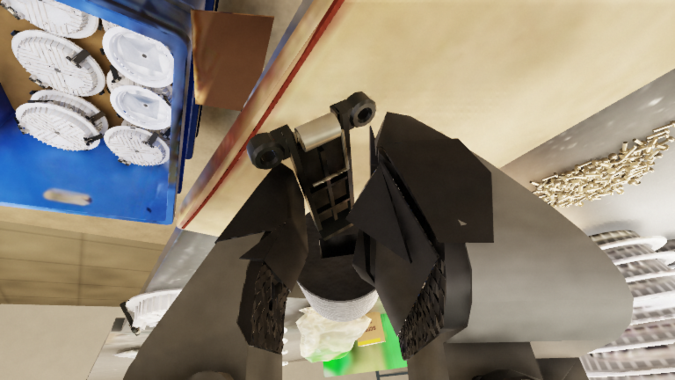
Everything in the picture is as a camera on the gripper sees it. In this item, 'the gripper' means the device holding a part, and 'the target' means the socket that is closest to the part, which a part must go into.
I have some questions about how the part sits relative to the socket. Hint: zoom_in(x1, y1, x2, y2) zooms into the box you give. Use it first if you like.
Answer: zoom_in(230, 60, 440, 270)
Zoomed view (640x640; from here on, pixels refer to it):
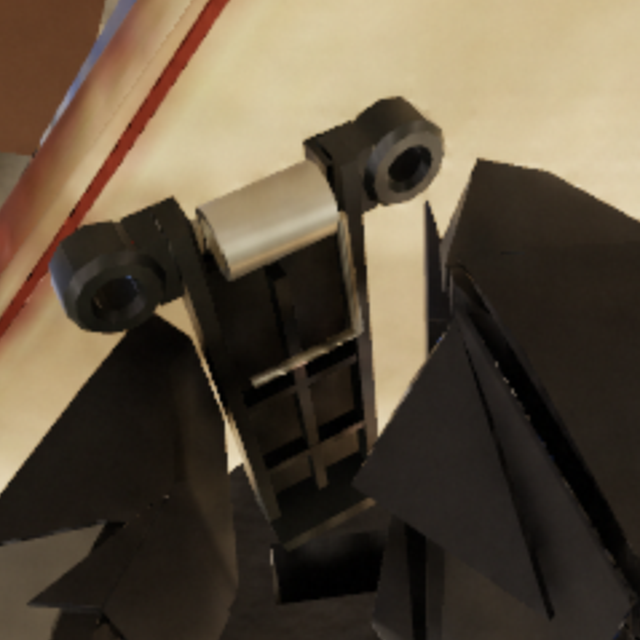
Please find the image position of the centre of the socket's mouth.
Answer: [335, 565]
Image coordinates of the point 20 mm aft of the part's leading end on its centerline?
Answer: [307, 411]
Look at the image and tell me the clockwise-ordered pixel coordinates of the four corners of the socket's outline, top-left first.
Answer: [270, 544], [391, 528], [403, 587], [275, 605]
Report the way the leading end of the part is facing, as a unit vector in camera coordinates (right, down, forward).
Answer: [0.09, 0.56, 0.82]
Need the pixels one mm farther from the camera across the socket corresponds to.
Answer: 7.2
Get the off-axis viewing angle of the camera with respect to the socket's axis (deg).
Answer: 23
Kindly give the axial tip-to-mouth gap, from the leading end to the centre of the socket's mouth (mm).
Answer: 12
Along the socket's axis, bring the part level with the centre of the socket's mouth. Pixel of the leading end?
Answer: [328, 542]
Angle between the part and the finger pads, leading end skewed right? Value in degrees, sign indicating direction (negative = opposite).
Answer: -1
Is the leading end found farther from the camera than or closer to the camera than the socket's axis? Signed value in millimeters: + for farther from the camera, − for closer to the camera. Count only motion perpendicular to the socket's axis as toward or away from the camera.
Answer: 3
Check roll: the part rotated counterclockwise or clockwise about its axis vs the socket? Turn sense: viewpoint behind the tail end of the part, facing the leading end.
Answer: Counterclockwise
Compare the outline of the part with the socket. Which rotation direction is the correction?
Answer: Clockwise
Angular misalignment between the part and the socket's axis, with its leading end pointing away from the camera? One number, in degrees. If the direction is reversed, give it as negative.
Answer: 1
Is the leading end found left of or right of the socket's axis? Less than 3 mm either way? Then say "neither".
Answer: neither
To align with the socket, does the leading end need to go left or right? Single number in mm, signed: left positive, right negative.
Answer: -1
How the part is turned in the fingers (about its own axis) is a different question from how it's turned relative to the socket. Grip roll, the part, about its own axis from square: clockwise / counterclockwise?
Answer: Counterclockwise
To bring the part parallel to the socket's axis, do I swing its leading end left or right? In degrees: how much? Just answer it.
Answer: 4 degrees left
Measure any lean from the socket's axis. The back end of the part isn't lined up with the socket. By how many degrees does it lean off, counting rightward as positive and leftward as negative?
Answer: -4°
